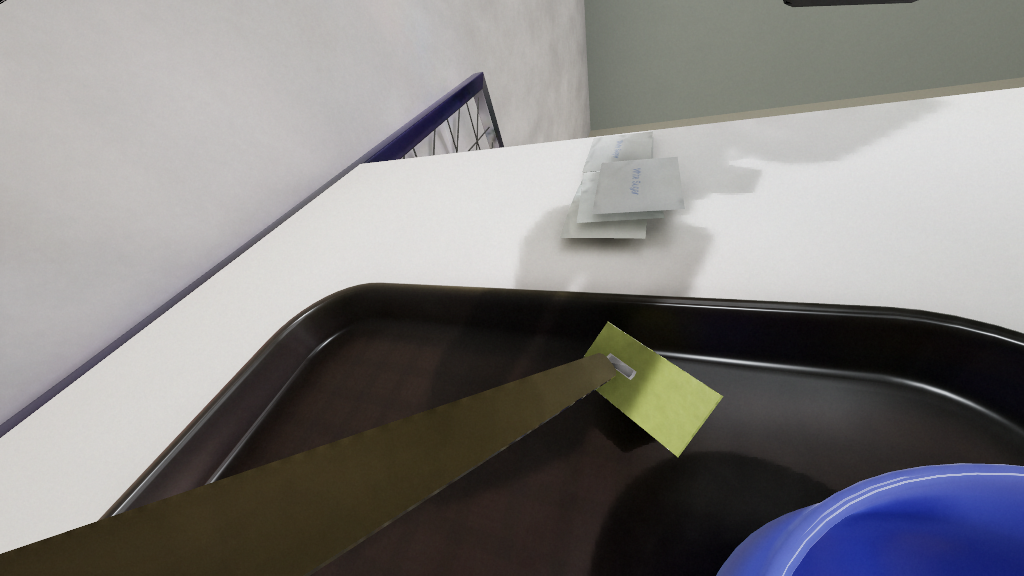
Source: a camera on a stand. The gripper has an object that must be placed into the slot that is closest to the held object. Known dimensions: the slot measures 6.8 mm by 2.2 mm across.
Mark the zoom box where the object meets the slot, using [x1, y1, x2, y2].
[550, 300, 650, 400]
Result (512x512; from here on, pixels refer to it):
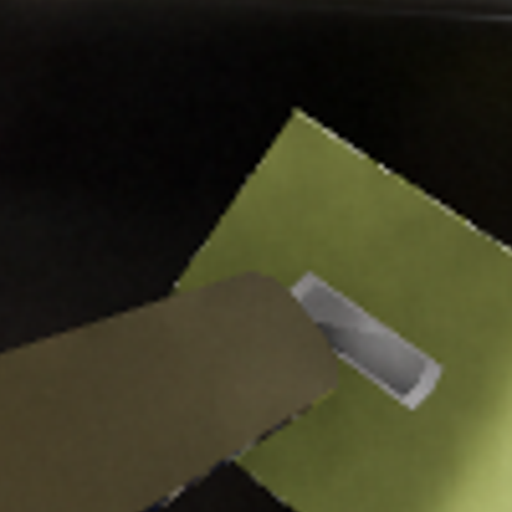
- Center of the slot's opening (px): [358, 338]
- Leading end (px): [300, 326]
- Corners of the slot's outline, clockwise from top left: [313, 280], [431, 364], [406, 400], [289, 314]
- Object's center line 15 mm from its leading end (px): [182, 383]
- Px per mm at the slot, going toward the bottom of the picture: 20.5

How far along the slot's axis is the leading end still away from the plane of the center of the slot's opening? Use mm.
Hard to tell when looking along the axis: about 4 to 15 mm. A side view would help.
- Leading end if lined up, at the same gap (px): [301, 328]
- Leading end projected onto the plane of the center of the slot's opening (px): [357, 337]

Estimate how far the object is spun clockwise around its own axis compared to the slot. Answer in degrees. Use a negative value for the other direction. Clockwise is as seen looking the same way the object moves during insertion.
+19.4

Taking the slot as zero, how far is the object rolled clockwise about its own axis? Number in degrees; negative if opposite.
+19.4

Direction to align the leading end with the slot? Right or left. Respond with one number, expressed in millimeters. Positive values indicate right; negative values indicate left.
+0.1

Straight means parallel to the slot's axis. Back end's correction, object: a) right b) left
a

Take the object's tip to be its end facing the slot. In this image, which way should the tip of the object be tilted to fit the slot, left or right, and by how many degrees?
Left, 3.7 degrees

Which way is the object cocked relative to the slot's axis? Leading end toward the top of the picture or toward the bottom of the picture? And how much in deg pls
9.8 degrees up

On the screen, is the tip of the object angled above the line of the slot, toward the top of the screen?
Yes
